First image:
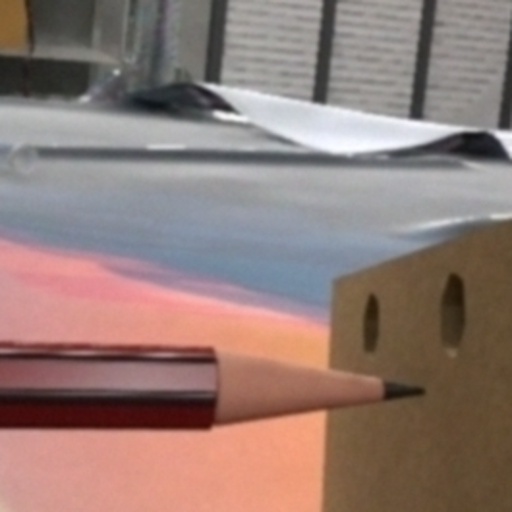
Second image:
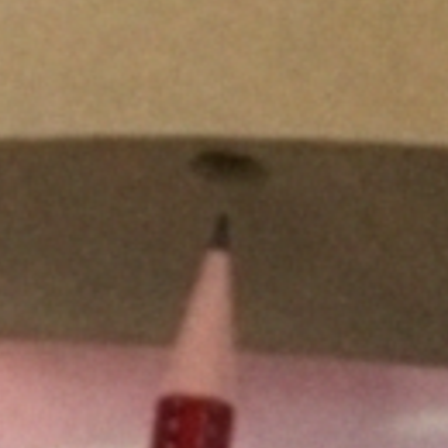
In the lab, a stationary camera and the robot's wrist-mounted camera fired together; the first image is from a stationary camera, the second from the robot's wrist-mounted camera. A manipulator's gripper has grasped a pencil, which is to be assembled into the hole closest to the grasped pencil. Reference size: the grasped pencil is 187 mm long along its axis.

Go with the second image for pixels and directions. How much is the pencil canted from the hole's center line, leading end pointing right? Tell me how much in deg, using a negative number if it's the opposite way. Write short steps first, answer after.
Leading end at (223, 214)
10 mm back along its center line: (209, 312)
If it were straight, that would be at (209, 311)
The difference has a component of 0.4 px right
At about 10.77 px/mm, that's 0.4 / 10.77 = 0.0 mm
Its tail end leans asin(0.0 / 10) = 0° that way
Answer: 0
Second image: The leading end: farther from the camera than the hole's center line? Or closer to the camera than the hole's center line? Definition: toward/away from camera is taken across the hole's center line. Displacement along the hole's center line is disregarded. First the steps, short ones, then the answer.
The second image: leading end at (223, 214), hole at (228, 169)
The first image: leading end at (425, 391), hole at (452, 314)
Let g be the gap along the axis, d the offset away from the second image's camera, and s the offset to the right in the second image
s ≈ 0.2 mm
In the second image it looks 4.5 mm out along the axis: 0.92 g + 0.4 d = 4.5
In the first image it looks 7.1 mm across the axis (down is positive): 0.97 d + 0.24 s = 7.1
Solving: g = 1.7 mm, d = 7.3 mm
Answer: Farther
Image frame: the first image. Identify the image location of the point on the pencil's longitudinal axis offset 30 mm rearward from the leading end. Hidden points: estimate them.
(77, 386)
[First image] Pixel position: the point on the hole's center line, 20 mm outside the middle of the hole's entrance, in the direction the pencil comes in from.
(228, 303)
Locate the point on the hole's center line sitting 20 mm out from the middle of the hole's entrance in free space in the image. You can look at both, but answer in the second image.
(197, 376)
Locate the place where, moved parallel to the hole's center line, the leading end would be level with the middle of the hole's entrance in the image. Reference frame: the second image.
(226, 198)
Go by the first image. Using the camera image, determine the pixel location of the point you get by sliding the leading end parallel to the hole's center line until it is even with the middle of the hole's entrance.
(443, 391)
